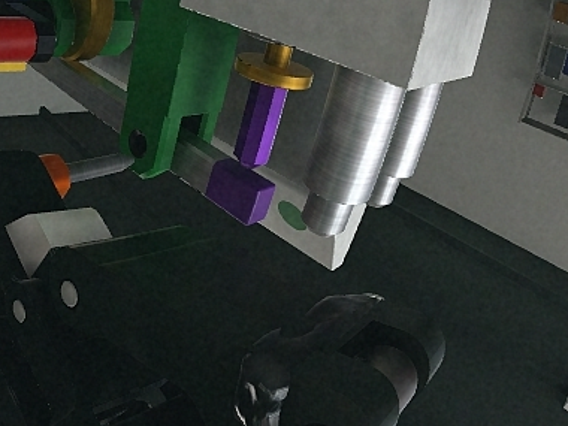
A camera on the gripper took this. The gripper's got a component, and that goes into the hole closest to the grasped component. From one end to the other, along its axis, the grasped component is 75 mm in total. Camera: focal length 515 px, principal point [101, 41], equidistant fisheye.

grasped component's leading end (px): [131, 159]
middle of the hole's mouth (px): [137, 144]
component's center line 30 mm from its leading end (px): [63, 174]
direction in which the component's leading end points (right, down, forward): [0.71, 0.01, 0.70]
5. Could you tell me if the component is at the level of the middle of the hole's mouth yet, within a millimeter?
no
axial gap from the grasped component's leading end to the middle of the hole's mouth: 7.9 mm
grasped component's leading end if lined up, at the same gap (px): [119, 146]
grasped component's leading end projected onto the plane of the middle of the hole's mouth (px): [149, 156]
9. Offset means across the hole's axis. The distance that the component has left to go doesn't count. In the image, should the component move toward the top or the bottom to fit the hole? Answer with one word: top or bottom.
top
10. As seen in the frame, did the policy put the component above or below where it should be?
Below
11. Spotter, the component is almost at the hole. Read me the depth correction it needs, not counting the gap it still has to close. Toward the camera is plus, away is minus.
-5.2 mm
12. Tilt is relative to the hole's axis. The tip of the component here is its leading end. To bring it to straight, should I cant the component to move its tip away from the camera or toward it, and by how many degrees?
Tip toward the camera, 9.4°
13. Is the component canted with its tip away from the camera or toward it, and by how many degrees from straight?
Tip away from the camera, 9.4°
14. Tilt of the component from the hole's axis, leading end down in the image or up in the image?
up
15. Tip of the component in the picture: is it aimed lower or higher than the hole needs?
higher
